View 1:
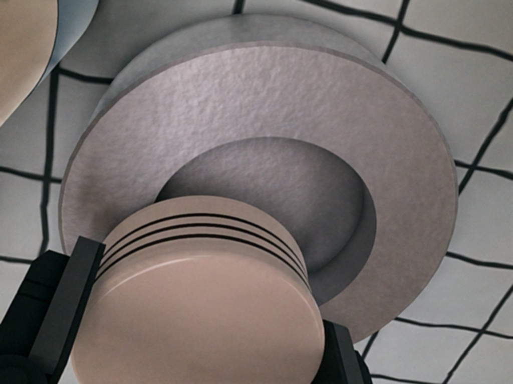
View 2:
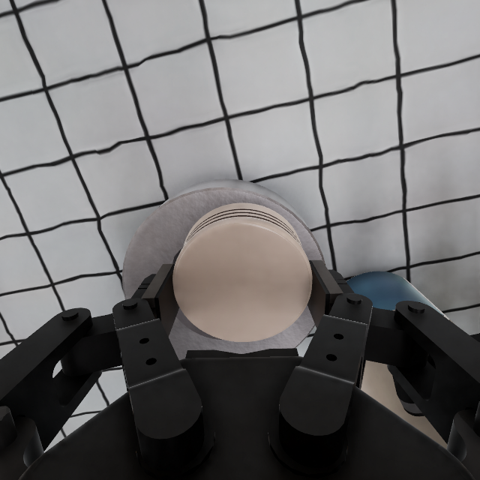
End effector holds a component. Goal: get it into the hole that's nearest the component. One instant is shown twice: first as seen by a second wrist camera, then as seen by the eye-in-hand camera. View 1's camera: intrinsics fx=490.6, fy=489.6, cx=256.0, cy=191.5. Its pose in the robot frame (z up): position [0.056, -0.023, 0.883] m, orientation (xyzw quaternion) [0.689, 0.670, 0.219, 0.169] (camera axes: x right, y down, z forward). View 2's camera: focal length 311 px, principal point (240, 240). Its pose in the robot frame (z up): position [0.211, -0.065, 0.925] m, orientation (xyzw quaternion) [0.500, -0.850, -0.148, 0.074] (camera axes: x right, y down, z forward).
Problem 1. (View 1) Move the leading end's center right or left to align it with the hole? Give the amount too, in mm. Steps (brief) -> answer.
Leading end at (201, 288), hole at (263, 240)
Gap along the axis ≈ 5.4 mm
Pushed straight in, it lands at (201, 276)
Its miss has a component of 63.7 px left
Scale that way ≈ 3.34 px/mm
Offset = 63.7 / 3.34 = 19.1 mm
So: 19.1 mm right
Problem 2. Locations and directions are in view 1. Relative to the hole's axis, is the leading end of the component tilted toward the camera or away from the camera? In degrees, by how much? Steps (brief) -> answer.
Leading end at (201, 288)
20 mm back along its center line: (200, 338)
If it were straight, that would be at (199, 341)
The difference has a component of 3.3 px toward the camera
At about 2.65 px/mm, that's 3.3 / 2.65 = 1.2 mm
Its tail end leans asin(1.2 / 20) = 3° that way, so its leading end points away from the camera
So: 3 degrees away
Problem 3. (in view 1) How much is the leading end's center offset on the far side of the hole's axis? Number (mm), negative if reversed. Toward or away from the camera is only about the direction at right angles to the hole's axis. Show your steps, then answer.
View 1: leading end at (201, 288), hole at (263, 240)
View 2: leading end at (242, 260), hole at (224, 290)
Let g be the gap along the axis, d the offset away from view 1's camera, and s the offset to the right in view 1
s ≈ -19.0 mm
In view 1 it looks 11.5 mm out along the axis: 0.61 g + 0.79 d + 0.08 s = 11.5
In view 2 it looks -16.4 mm out along the axis: 0.48 g - 0.69 d + 0.54 s = -16.4
Solving: g = 5.2 mm, d = 12.5 mm
So: +12.5
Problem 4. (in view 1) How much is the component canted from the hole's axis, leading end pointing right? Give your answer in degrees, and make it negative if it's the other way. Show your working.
Leading end at (201, 288)
20 mm back along its center line: (200, 338)
If it were straight, that would be at (199, 341)
The difference has a component of 1.5 px right
At about 3.86 px/mm, that's 1.5 / 3.86 = 0.4 mm
Its tail end leans asin(0.4 / 20) = 1° that way, so its leading end points left
So: -1
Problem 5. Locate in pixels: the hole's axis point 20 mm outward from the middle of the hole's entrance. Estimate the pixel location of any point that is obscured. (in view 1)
(270, 287)
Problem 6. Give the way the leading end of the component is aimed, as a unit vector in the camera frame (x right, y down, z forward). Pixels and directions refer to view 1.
[-0.09, -0.47, 0.88]
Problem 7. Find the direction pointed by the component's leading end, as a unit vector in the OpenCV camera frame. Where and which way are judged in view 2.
[0.01, -0.39, 0.92]
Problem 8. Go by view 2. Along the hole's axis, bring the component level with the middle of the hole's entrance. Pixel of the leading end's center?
(242, 256)
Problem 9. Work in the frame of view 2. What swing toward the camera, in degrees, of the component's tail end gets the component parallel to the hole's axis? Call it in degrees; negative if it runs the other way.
+4
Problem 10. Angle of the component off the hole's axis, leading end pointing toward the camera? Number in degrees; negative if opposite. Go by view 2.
+4
